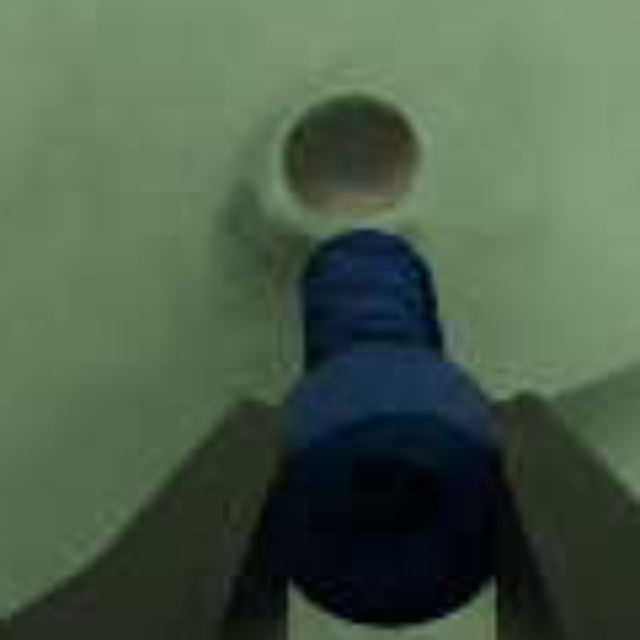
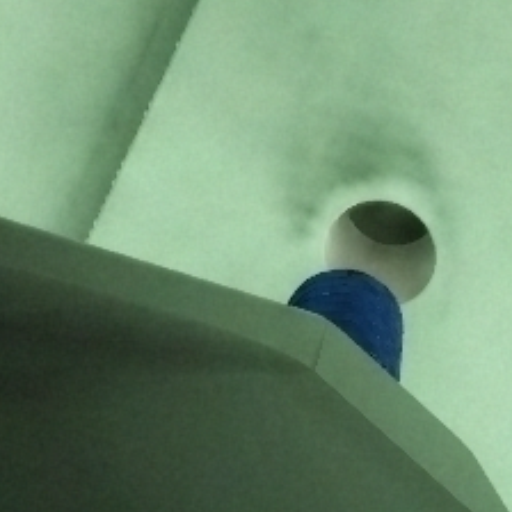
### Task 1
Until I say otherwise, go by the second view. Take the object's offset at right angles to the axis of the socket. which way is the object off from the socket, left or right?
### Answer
left
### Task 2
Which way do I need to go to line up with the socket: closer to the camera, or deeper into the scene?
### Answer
Deeper into the scene.
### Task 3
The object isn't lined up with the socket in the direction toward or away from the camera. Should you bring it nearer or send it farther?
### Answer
Farther
